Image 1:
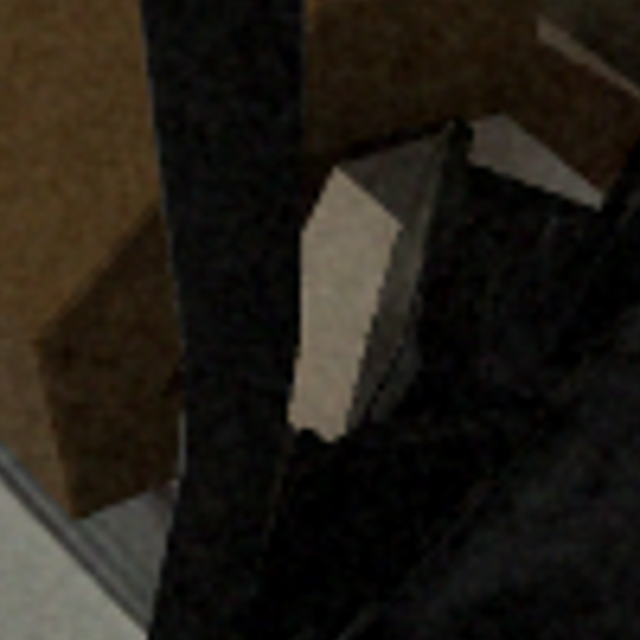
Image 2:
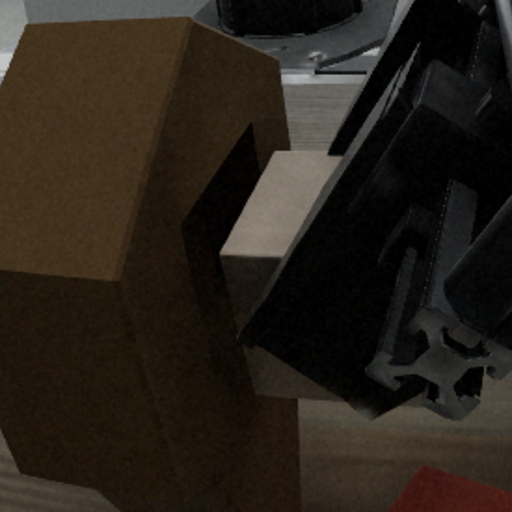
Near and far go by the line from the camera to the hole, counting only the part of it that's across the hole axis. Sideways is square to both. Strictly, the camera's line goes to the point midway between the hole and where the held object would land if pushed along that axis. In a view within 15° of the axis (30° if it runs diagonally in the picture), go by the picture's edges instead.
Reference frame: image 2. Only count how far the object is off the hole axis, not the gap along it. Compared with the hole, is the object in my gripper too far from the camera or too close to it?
It's too far from the camera.
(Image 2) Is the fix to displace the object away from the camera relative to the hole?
No
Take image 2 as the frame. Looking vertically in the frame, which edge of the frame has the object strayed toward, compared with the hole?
The bottom edge
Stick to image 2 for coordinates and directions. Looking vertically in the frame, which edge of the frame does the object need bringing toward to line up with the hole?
The top edge
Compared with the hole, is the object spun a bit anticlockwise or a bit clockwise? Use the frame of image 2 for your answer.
anticlockwise
